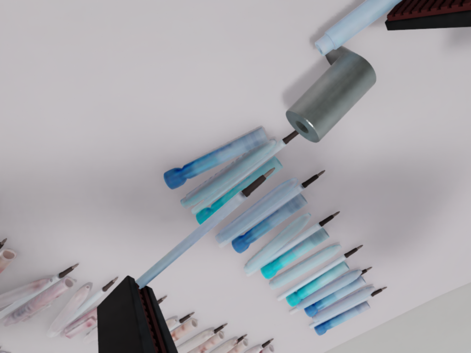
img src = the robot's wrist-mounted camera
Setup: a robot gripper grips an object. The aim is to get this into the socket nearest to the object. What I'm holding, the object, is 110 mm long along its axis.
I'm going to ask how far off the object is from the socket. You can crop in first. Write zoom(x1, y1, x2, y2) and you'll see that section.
zoom(220, 100, 350, 230)
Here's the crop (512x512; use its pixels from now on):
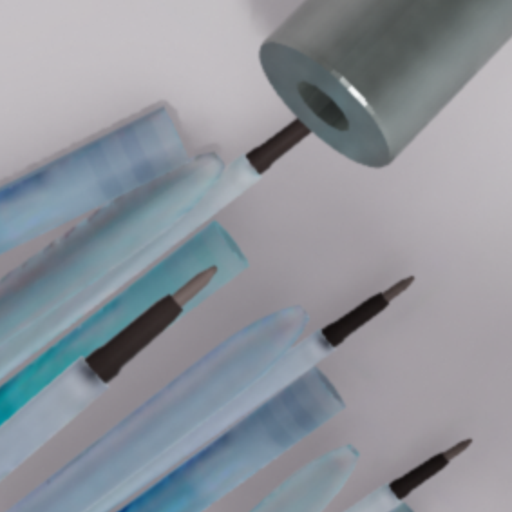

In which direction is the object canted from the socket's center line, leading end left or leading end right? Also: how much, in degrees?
Right, 5.1°
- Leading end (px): (216, 266)
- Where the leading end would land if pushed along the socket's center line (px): (348, 130)
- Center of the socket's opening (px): (322, 106)

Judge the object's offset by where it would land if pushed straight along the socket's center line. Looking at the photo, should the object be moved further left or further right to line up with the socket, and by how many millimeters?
Further left, 4.6 mm

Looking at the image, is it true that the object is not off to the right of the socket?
No
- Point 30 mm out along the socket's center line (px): (165, 268)
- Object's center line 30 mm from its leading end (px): (44, 415)

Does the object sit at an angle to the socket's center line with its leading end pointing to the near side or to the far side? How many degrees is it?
Near side, 7.0°

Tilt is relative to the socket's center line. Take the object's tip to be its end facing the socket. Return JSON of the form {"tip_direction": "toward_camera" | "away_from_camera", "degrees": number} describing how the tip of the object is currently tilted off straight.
{"tip_direction": "toward_camera", "degrees": 7.0}
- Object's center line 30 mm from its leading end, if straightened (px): (56, 432)
